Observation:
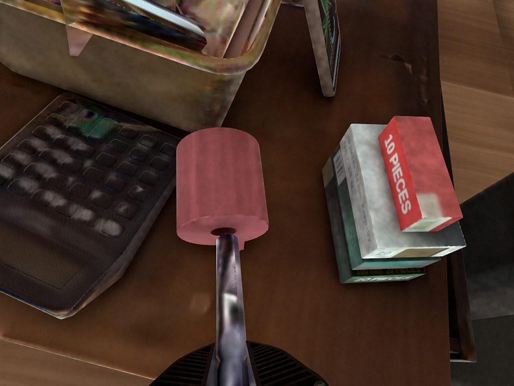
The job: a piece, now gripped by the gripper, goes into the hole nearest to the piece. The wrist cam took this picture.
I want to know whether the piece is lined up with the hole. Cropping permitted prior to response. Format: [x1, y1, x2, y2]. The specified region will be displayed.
[160, 180, 290, 310]
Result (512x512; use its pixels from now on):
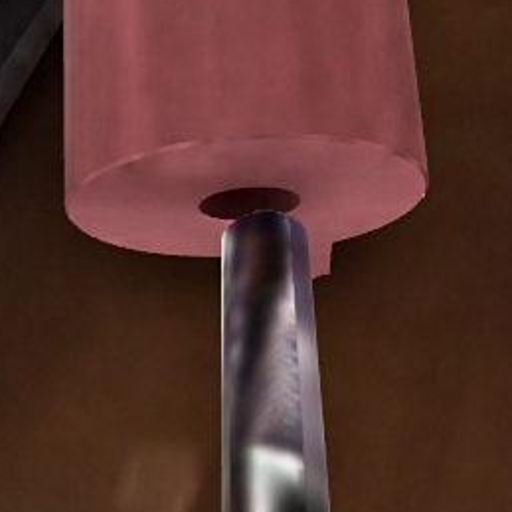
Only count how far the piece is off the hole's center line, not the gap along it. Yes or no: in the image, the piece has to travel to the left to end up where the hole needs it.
Yes
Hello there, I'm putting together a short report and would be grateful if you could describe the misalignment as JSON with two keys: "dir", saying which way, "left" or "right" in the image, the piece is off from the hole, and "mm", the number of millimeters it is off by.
{"dir": "right", "mm": 2}
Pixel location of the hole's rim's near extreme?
(248, 187)
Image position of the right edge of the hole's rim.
(301, 200)
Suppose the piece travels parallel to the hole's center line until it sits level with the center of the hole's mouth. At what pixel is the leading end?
(262, 199)
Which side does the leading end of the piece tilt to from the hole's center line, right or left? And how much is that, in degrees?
right, 1.3°
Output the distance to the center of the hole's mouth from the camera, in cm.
21.0 cm
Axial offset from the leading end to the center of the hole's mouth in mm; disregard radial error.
4 mm
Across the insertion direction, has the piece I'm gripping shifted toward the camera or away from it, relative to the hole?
It has shifted toward the camera.
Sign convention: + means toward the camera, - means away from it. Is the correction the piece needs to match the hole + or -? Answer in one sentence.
The correction is -.
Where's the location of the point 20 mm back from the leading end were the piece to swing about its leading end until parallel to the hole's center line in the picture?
(273, 358)
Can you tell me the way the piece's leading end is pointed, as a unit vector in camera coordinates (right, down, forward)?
[-0.09, -0.69, 0.71]
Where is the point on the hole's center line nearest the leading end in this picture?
(251, 231)
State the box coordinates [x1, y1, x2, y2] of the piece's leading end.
[228, 203, 300, 249]
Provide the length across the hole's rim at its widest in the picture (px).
103 px
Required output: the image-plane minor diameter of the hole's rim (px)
33 px
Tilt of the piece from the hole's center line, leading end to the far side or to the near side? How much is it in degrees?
far side, 21.0°
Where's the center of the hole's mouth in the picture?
(250, 204)
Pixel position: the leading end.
(264, 226)
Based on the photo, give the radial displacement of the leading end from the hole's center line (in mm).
3 mm
